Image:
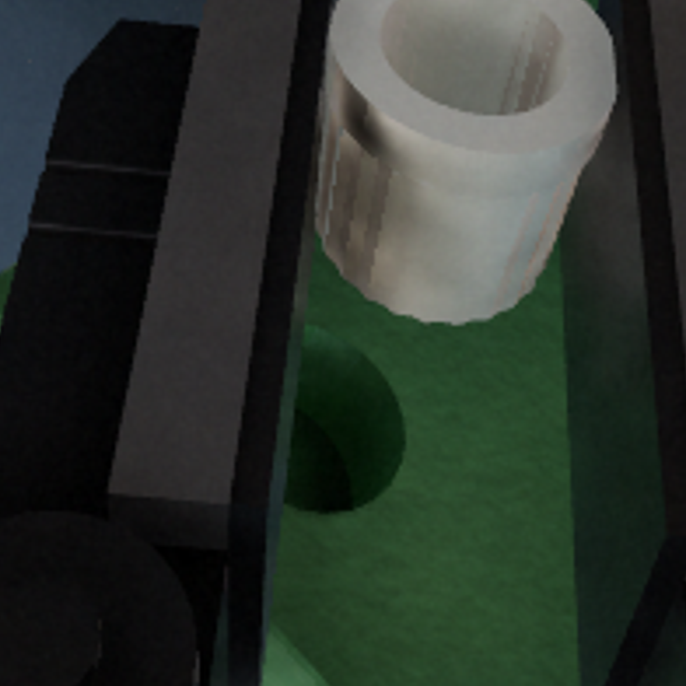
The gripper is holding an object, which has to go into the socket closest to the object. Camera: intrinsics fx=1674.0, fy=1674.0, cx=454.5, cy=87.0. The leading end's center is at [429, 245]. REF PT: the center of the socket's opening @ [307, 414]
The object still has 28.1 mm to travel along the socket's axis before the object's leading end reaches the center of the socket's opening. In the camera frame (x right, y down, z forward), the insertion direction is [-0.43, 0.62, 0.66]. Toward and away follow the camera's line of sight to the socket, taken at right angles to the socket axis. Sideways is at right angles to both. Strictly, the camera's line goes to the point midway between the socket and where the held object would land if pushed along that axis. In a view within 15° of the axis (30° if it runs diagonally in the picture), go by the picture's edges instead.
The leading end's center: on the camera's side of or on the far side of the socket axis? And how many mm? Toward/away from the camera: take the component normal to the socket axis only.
5.4 mm to the camera's side
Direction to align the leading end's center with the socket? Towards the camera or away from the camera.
away
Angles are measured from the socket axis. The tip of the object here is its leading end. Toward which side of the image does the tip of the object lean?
Right
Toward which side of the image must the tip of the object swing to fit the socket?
Left
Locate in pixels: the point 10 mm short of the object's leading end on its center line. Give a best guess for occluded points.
[456, 139]
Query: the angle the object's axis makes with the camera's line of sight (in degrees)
39
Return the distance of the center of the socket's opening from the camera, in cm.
12.9 cm
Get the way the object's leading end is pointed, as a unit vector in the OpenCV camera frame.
[-0.17, 0.68, 0.71]
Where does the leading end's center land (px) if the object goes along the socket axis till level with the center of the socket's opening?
[269, 460]
